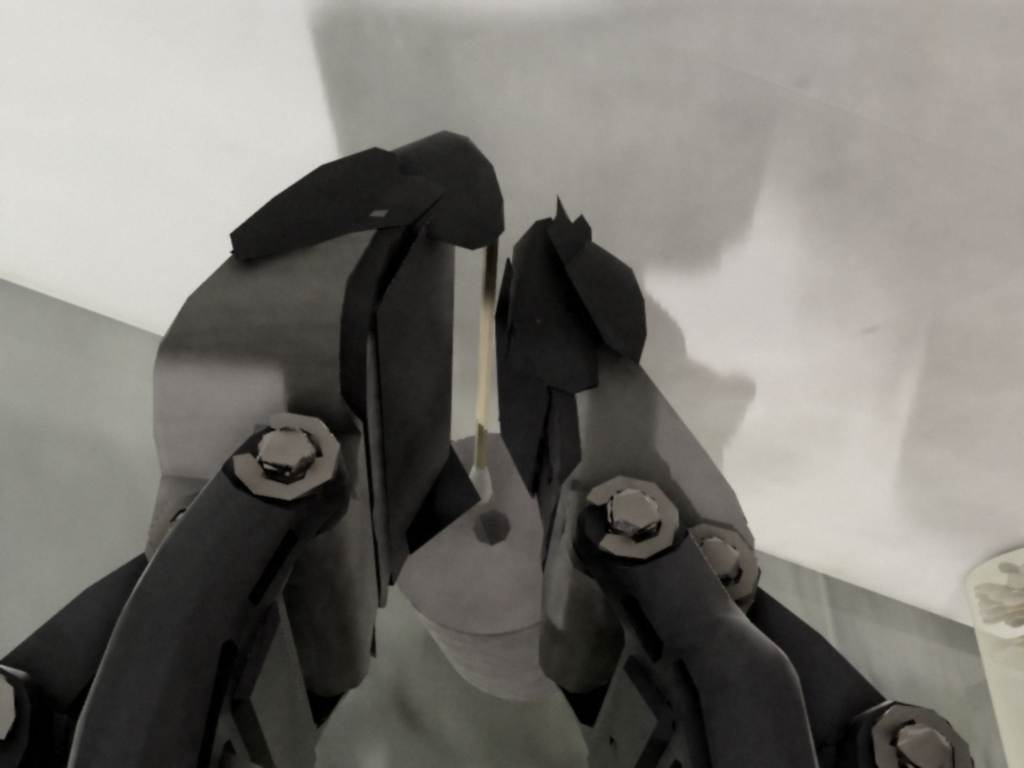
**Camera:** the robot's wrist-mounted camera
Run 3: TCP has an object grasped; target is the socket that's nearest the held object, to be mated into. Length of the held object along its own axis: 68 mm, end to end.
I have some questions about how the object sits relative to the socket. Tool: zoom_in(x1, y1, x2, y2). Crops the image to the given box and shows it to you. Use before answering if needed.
zoom_in(380, 410, 560, 590)
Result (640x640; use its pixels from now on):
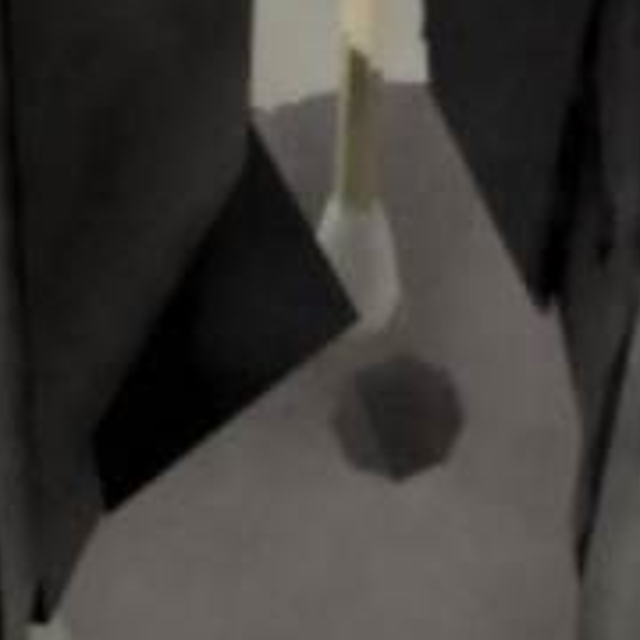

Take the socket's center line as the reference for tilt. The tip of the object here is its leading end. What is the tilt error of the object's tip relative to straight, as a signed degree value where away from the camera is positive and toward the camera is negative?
-9°

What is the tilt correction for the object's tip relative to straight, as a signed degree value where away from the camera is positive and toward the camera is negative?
+9°

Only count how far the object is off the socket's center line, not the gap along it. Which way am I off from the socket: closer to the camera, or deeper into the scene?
Deeper into the scene.

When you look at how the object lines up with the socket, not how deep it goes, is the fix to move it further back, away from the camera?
No

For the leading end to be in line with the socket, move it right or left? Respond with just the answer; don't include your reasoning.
right

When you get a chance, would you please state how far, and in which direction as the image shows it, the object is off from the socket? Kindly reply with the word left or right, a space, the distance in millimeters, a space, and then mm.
left 1.3 mm
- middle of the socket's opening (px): x=398, y=417
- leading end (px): x=347, y=352
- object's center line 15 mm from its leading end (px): x=357, y=170
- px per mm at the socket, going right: 19.6
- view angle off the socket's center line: 23°
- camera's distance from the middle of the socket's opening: 17.4 cm
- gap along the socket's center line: 1.3 mm
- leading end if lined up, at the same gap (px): x=395, y=408
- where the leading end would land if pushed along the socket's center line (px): x=351, y=361
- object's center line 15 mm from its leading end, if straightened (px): x=300, y=229
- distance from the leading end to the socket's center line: 4.1 mm
